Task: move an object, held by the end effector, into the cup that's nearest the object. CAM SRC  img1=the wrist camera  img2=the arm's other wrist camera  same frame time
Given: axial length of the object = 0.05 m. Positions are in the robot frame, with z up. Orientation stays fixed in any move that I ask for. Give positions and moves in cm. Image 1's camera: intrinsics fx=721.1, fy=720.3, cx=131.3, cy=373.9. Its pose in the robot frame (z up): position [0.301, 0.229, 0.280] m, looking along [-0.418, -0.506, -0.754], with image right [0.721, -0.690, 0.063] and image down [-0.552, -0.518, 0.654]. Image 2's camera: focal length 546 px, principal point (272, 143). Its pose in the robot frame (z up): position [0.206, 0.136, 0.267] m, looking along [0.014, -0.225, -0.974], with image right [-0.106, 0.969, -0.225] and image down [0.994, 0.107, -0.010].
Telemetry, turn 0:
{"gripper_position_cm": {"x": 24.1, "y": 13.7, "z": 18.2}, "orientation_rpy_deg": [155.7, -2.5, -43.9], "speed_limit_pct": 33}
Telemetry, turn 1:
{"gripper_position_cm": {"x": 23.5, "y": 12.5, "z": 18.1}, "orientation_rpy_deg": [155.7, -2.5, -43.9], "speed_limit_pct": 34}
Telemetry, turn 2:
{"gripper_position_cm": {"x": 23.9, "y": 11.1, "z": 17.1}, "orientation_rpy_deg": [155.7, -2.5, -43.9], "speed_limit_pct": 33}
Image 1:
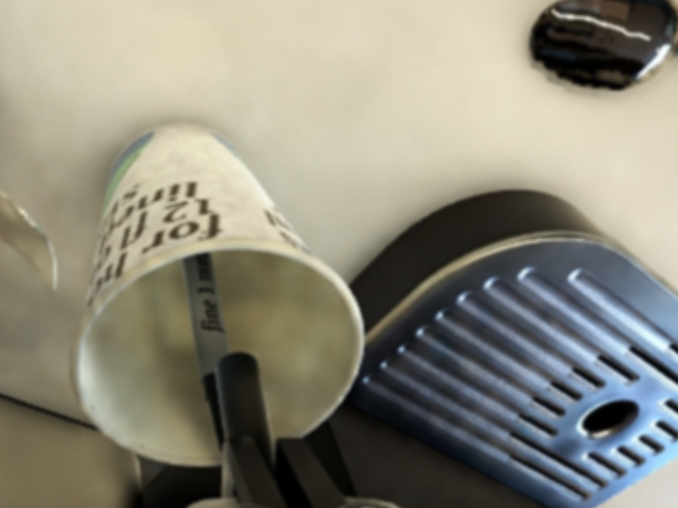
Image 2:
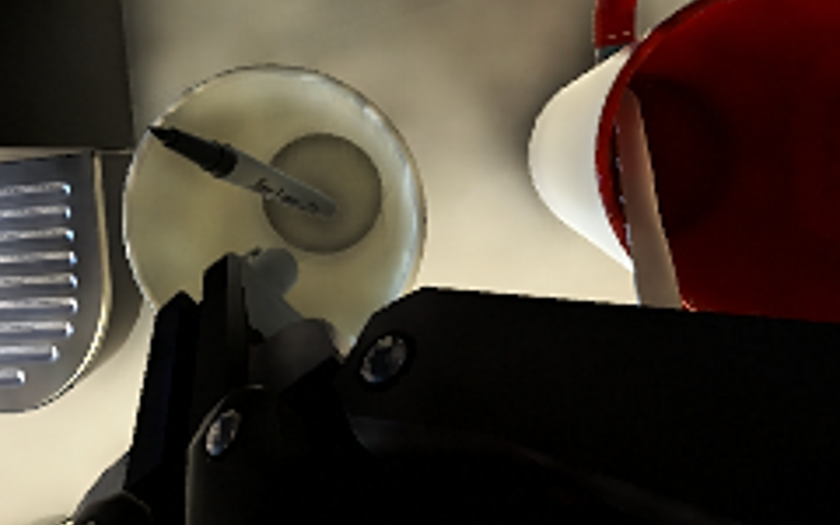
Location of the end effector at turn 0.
{"x": 24.1, "y": 13.7, "z": 18.2}

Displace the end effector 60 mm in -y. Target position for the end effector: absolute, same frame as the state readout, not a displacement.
{"x": 23.9, "y": 5.1, "z": 17.1}
